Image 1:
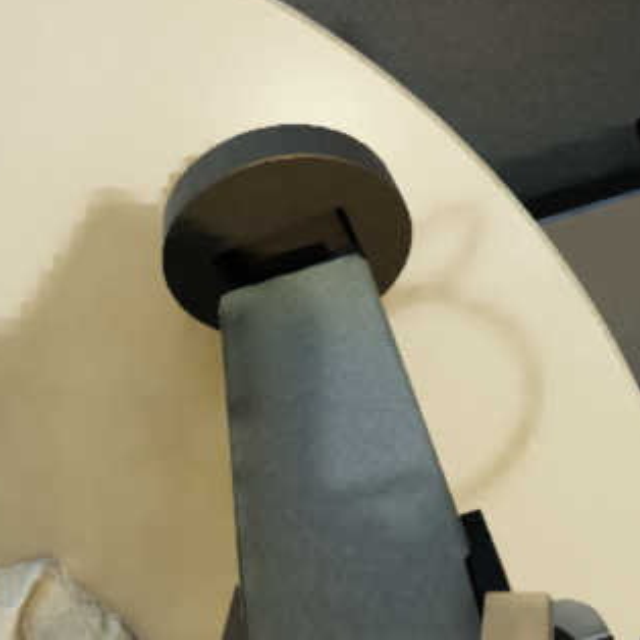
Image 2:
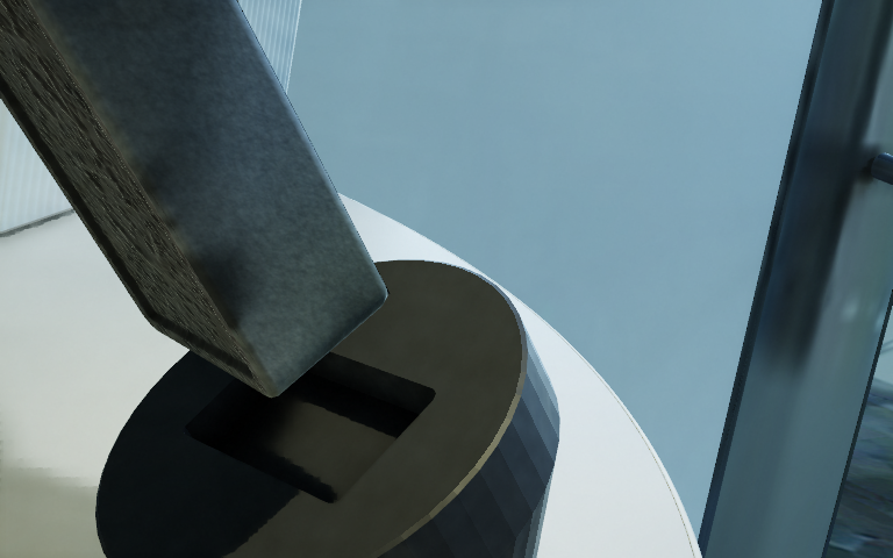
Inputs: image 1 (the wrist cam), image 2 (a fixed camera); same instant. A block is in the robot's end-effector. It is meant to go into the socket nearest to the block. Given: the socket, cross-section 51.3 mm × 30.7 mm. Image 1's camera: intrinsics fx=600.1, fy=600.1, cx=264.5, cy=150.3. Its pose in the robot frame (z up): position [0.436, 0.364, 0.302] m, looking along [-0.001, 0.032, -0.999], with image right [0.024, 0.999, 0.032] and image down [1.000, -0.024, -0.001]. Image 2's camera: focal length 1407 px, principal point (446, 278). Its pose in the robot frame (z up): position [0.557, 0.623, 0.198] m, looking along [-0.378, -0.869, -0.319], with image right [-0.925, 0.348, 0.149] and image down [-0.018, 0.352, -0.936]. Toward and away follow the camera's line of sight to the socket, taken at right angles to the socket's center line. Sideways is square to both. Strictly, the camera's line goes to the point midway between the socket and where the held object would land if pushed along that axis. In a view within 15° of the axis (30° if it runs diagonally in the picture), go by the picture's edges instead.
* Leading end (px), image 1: (300, 298)
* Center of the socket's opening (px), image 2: (304, 412)

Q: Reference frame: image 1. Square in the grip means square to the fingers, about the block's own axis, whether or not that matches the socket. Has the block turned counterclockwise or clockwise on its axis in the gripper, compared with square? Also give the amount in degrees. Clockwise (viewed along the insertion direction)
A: Clockwise, 5°
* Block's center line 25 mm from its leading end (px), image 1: (314, 360)
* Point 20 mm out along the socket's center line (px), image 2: (259, 340)

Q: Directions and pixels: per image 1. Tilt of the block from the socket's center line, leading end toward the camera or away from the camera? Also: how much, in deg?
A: Away, 1°
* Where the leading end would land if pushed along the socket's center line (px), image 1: (289, 251)
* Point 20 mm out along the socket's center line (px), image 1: (299, 299)
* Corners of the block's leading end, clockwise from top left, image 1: (222, 290), (357, 249), (374, 305), (249, 342)
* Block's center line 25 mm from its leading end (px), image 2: (210, 217)
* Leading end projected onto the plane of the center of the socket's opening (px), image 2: (320, 402)
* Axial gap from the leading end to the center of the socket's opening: 22 mm
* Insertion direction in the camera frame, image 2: [0.37, 0.74, 0.55]

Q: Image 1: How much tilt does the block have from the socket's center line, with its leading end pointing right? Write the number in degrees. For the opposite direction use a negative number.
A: 1

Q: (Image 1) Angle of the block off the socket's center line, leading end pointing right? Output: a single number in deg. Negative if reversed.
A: 1
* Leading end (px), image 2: (270, 320)

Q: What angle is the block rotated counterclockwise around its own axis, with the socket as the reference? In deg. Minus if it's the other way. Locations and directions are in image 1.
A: -6

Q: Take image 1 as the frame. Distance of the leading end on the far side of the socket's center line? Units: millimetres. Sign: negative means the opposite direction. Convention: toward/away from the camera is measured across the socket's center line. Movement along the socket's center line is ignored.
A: -4
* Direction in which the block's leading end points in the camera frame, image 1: [-0.12, -0.56, 0.82]
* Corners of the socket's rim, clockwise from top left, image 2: (179, 431), (280, 333), (441, 391), (333, 506)
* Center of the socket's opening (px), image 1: (290, 258)
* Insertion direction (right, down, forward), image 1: [-0.13, -0.57, 0.81]
